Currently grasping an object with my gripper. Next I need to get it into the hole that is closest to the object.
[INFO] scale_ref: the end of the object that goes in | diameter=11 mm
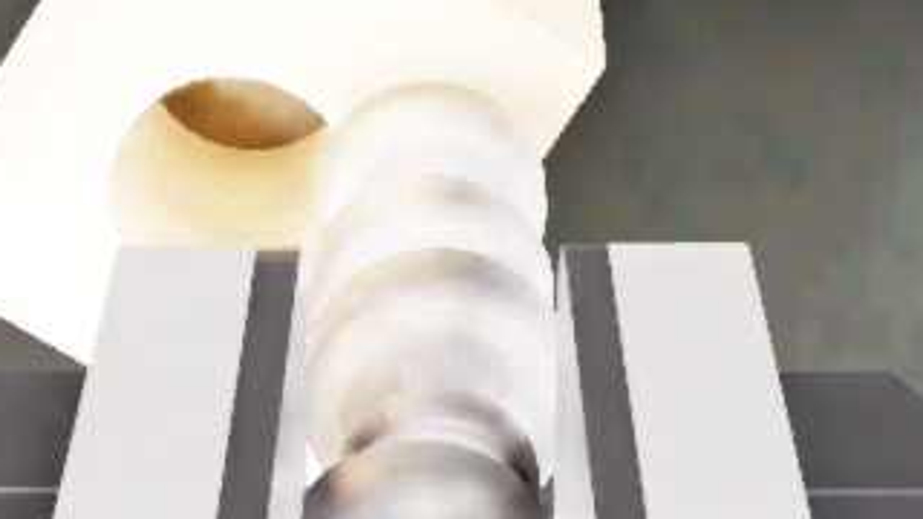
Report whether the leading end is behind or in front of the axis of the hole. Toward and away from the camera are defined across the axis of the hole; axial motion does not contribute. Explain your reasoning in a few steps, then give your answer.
Leading end at x=430, y=188, hole at x=230, y=193
Gap along the axis ≈ 0.4 mm
Pushed straight in, it lands at x=430, y=185
Its miss has a component of 24.4 px toward the viewer
Scale that way ≈ 19.71 px/mm
Offset = 24.4 / 19.71 = 1.2 mm
Answer: in front
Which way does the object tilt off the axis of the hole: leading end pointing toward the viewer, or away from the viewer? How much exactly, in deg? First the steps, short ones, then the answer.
If it were straight, the object would be seen about 20° from end-on
It's seen about 16° from end-on
Its rear end leans 20 - 16 = 4° toward the viewer, so its leading end points away from the viewer
Answer: away, 4 degrees
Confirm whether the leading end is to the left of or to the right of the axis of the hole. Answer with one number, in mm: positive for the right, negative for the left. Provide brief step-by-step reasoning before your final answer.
Leading end at x=430, y=188, hole at x=230, y=193
Gap along the axis ≈ 0.4 mm
Pushed straight in, it lands at x=430, y=185
Its miss has a component of 198.1 px to the right
Scale that way ≈ 20.96 px/mm
Offset = 198.1 / 20.96 = 9.5 mm
Answer: 9.5
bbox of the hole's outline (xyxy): [109, 76, 352, 307]
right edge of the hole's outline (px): x=354, y=203
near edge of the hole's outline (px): x=239, y=76
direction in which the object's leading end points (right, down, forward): [0.03, -0.33, 0.94]
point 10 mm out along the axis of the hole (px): x=219, y=268
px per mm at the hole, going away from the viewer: 19.7
